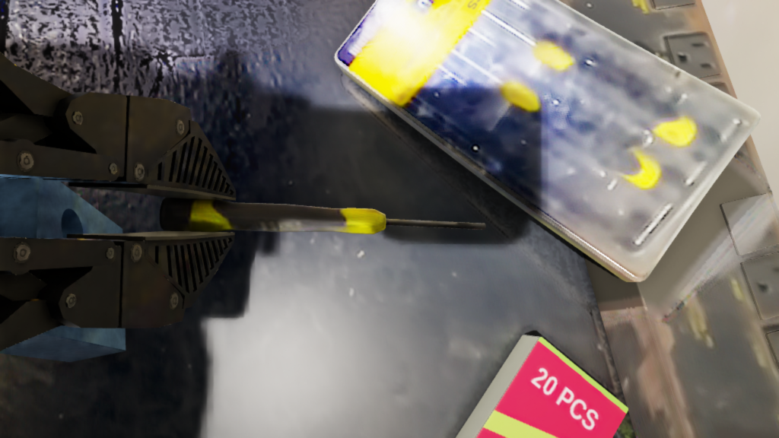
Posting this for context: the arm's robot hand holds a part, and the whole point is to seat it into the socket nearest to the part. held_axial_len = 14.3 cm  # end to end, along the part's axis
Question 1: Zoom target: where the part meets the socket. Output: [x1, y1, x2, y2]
[0, 0, 360, 360]
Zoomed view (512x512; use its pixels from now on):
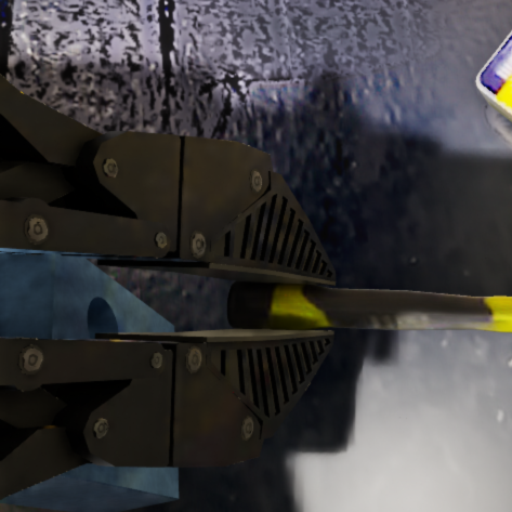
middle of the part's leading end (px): [234, 304]
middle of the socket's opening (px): [102, 326]
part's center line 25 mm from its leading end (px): [321, 307]
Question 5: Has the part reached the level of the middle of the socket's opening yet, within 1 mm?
no
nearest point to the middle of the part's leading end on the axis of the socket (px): [234, 305]
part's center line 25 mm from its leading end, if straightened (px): [320, 290]
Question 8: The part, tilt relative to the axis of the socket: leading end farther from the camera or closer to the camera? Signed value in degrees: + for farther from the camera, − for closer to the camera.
1
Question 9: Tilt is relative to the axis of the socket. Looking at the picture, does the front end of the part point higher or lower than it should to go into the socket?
higher
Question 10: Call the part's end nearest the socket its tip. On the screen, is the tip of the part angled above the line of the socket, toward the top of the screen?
Yes
